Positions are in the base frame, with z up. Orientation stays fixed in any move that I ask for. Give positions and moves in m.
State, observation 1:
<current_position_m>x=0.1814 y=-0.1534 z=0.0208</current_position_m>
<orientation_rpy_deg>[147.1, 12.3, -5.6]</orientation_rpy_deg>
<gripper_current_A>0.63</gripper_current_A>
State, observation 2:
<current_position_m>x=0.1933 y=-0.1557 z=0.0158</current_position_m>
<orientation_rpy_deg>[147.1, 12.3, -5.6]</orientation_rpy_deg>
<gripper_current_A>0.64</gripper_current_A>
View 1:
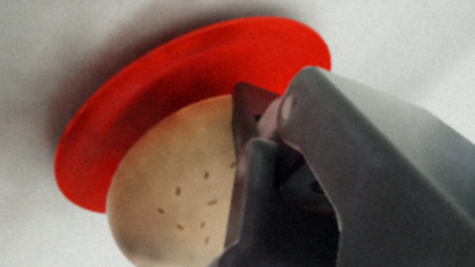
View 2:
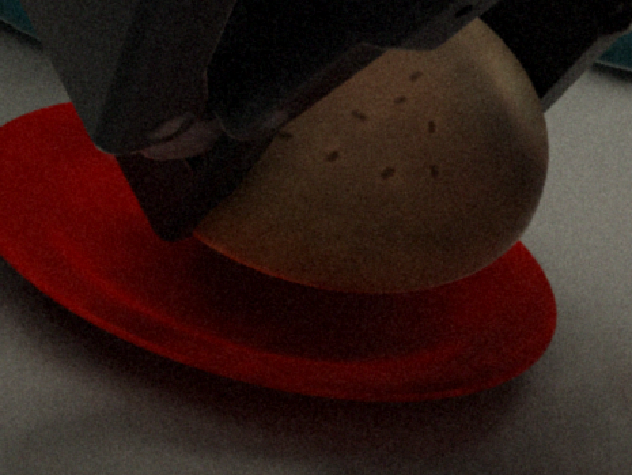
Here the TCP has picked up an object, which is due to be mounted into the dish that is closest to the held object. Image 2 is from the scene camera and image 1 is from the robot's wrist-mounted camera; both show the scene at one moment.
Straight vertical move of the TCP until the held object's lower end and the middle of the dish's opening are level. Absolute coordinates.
x=0.1933 y=-0.1557 z=-0.0006
